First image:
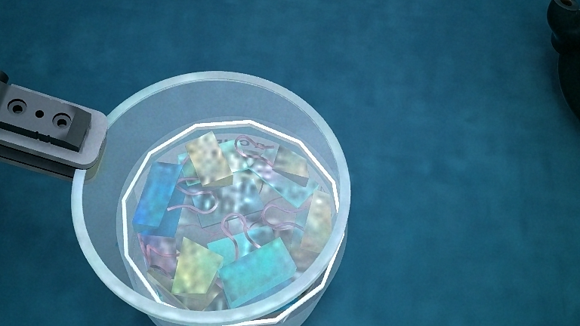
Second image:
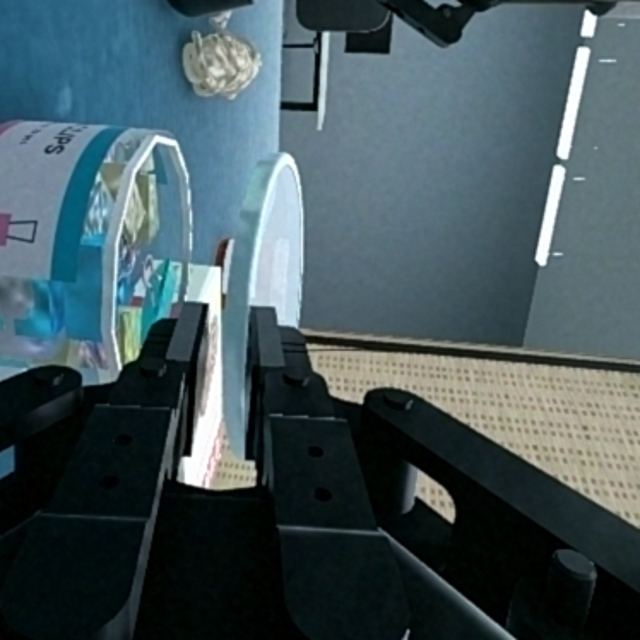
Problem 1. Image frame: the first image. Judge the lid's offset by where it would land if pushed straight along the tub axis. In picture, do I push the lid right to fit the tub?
Yes

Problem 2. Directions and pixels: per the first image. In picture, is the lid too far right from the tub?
No

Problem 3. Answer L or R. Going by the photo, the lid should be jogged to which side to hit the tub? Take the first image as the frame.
R

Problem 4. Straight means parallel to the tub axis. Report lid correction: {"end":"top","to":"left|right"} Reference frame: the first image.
{"end":"top","to":"right"}

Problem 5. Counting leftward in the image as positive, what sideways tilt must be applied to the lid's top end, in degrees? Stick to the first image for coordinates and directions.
-5°

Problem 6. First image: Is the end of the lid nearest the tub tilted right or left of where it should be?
right

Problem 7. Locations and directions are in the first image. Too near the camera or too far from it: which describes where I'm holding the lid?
Too near the camera.

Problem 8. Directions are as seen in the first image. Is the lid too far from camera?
No

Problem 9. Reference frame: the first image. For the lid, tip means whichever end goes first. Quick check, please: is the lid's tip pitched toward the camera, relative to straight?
Yes
